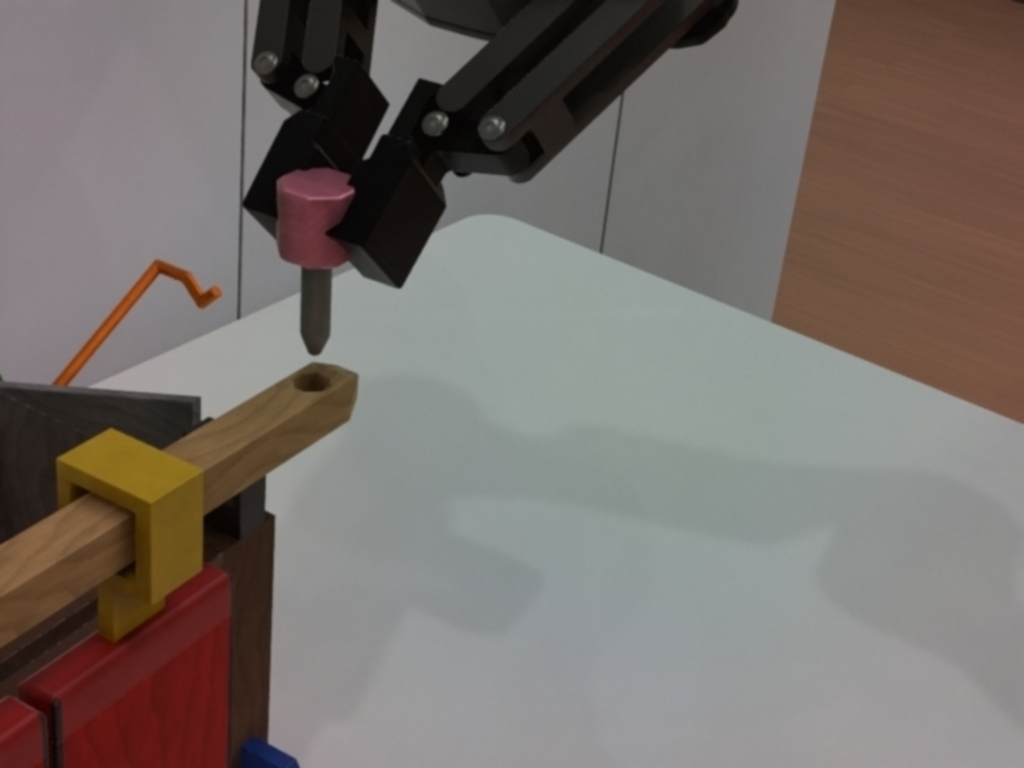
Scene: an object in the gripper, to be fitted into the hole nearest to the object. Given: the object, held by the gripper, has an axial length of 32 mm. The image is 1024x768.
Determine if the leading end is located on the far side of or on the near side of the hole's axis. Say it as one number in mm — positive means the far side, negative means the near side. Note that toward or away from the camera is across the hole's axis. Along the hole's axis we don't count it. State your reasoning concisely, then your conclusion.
Leading end at (314, 353), hole at (310, 382)
Gap along the axis ≈ 4.5 mm
Pushed straight in, it lands at (313, 376)
Its miss has a component of 6.7 px to the far side
Scale that way ≈ 2.91 px/mm
Offset = 6.7 / 2.91 = 2.3 mm
Answer: 2.3

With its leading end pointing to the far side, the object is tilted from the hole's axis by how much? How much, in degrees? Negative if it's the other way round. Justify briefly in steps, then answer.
If it were straight, the object would be seen about 61° from end-on
It's seen about 62° from end-on
Its top leans 62 - 61 = 1° to the far side, so its leading end points to the near side
Answer: -1

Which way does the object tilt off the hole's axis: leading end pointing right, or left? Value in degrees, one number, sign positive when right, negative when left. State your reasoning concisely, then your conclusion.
Leading end at (314, 353)
30 mm back along its center line: (318, 192)
If it were straight, that would be at (321, 194)
The difference has a component of 3.3 px left
At about 6.14 px/mm, that's 3.3 / 6.14 = 0.5 mm
Its top leans asin(0.5 / 30) = 1° that way, so its leading end points right
Answer: 1
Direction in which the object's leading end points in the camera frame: [-0.08, 0.87, 0.48]
